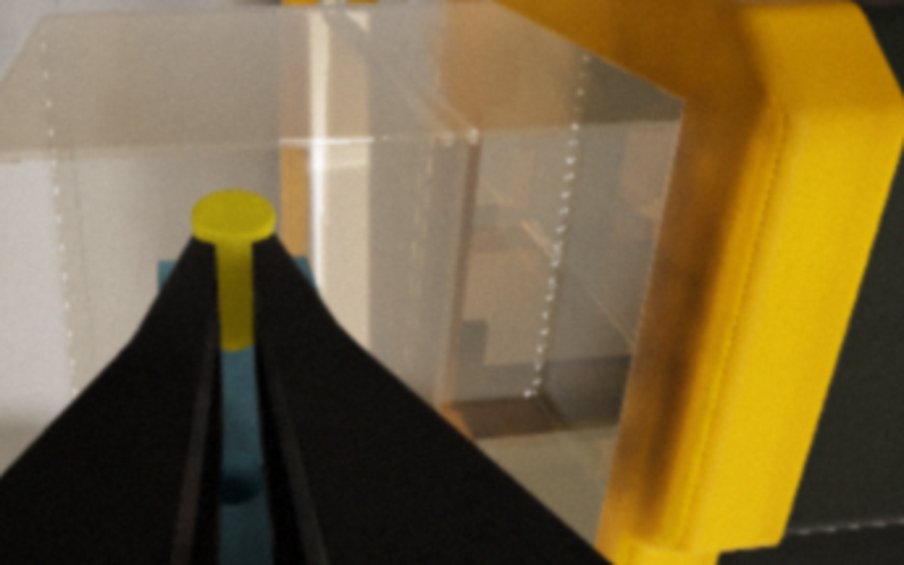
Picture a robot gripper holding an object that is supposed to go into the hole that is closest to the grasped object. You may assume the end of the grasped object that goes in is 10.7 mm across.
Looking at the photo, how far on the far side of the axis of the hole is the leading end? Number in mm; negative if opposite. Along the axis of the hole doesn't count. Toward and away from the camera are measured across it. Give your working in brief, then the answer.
Leading end at (232, 341), hole at (229, 476)
Gap along the axis ≈ 25.6 mm
Pushed straight in, it lands at (229, 473)
Its miss has a component of 2.3 px farther from the camera
Scale that way ≈ 4.75 px/mm
Offset = 2.3 / 4.75 = 0.5 mm
=> 0.5
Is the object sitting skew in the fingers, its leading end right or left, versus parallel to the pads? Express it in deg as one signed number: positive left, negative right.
2
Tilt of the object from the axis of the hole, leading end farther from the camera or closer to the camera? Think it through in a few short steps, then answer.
If it were straight, the object would be seen about 54° from end-on
It's seen about 46° from end-on
Its rear end leans 54 - 46 = 8° closer to the camera, so its leading end points farther from the camera
=> farther
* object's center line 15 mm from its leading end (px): (232, 263)
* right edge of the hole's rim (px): (265, 476)
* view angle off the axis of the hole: 45 deg
